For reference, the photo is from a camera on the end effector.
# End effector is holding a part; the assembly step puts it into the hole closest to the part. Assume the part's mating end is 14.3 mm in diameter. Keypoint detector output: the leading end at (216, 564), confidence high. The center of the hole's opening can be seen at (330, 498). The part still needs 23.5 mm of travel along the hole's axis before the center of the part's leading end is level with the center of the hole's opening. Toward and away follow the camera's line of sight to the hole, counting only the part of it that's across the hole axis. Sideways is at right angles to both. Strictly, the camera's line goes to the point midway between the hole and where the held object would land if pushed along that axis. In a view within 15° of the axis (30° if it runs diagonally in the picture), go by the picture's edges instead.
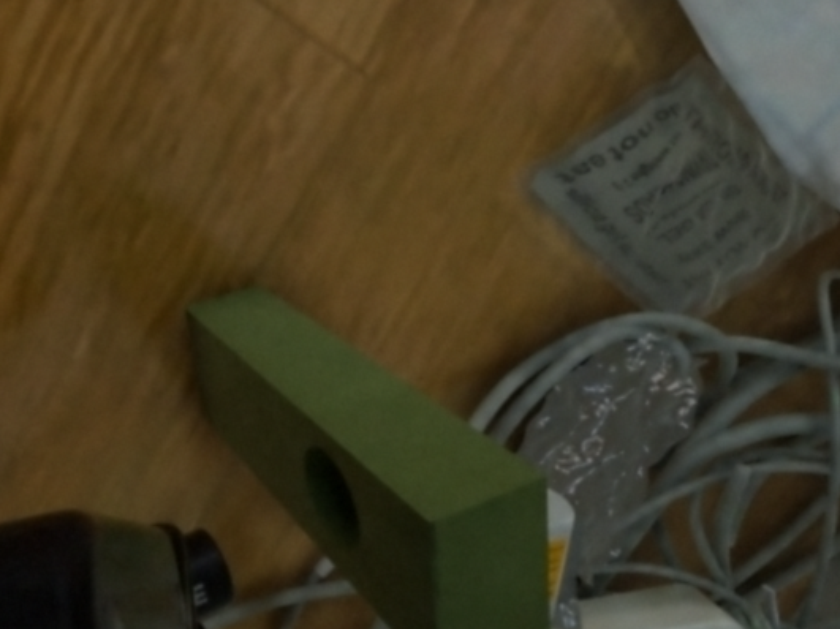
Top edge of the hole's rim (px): (309, 446)
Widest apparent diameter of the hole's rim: 114 px
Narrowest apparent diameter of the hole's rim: 39 px
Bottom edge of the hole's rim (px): (352, 552)
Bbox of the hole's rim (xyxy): [304, 445, 360, 552]
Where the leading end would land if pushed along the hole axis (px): (331, 520)
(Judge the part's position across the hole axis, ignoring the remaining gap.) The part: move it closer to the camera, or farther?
Closer
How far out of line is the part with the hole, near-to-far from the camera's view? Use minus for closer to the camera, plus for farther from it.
+4 mm
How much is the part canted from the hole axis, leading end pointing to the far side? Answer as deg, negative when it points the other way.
2
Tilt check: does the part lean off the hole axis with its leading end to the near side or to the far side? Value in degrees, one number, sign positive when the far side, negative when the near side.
2
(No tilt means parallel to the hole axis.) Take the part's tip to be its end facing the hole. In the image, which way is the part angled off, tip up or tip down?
Tip up
